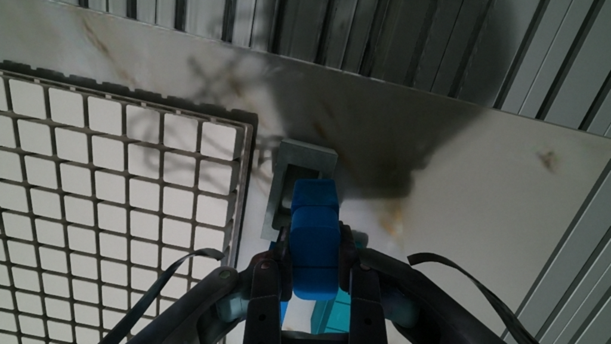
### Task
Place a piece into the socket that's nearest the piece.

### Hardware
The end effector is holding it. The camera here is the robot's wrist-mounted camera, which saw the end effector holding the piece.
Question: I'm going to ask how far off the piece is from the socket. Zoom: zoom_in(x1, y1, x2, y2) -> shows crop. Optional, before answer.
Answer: zoom_in(250, 130, 400, 280)
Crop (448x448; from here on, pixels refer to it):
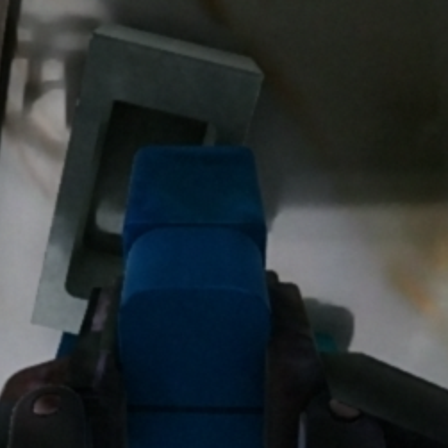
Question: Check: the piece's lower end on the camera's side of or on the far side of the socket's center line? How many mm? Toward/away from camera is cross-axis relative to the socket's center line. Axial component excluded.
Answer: Far side, 4 mm
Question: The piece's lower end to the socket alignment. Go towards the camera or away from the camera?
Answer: Towards
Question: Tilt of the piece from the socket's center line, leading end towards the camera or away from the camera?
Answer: Towards
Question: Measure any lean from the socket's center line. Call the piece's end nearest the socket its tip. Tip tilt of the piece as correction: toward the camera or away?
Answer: As correction, the tip should be tilted 9.1° away from the camera.
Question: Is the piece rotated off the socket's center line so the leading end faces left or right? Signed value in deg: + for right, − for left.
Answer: 0.0
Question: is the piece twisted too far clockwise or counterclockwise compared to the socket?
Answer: counterclockwise
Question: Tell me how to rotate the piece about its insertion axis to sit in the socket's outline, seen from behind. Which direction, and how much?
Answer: Clockwise, 14.7 degrees
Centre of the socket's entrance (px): [137, 213]
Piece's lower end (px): [194, 246]
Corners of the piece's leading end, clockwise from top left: [133, 145], [255, 145], [247, 334], [142, 332]
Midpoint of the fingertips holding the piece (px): [195, 320]
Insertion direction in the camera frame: [0.03, -0.24, 0.97]
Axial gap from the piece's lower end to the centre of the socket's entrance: 11 mm
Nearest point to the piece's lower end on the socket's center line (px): [134, 227]
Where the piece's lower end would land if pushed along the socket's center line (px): [194, 230]
